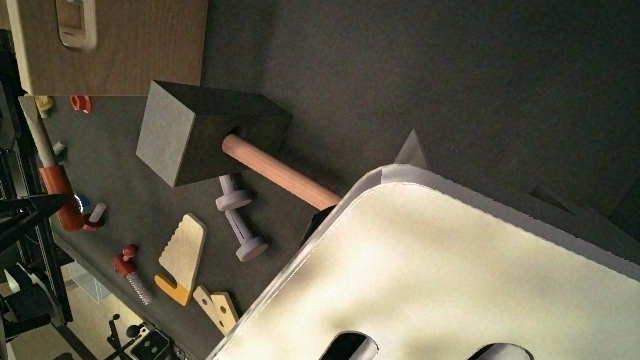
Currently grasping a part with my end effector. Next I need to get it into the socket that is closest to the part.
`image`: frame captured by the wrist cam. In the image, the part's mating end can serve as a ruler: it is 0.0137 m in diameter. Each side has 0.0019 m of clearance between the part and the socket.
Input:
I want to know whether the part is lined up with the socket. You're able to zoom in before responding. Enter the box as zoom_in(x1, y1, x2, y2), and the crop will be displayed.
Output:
zoom_in(160, 90, 270, 200)
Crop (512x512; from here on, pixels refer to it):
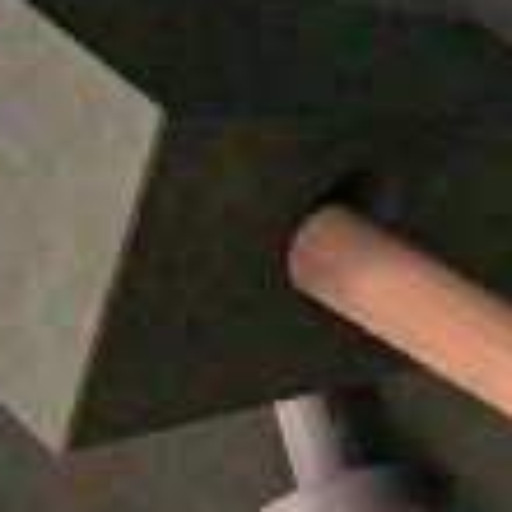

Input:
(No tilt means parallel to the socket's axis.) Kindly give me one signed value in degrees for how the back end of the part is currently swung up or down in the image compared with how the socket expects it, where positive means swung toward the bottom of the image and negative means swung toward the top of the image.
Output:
-7°

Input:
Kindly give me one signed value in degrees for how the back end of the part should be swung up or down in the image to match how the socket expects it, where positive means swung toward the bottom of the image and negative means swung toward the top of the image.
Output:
+7°

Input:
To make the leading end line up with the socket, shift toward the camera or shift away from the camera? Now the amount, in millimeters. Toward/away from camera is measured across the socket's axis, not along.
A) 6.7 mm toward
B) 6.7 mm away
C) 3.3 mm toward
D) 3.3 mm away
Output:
B

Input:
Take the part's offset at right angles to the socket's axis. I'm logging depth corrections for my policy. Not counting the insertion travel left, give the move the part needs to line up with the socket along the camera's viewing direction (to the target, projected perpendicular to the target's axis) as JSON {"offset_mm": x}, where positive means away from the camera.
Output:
{"offset_mm": 6.7}

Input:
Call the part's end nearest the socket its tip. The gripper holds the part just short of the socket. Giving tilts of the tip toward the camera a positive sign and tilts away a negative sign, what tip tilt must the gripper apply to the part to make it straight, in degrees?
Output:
-4°

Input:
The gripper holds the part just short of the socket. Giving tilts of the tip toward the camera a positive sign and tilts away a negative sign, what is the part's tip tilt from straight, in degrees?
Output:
+4°

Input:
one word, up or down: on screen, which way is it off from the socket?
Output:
down
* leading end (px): (317, 242)
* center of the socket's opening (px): (350, 217)
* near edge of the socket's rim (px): (321, 194)
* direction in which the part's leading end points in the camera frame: [-0.85, -0.49, 0.18]
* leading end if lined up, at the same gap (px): (364, 228)
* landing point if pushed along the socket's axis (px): (303, 230)
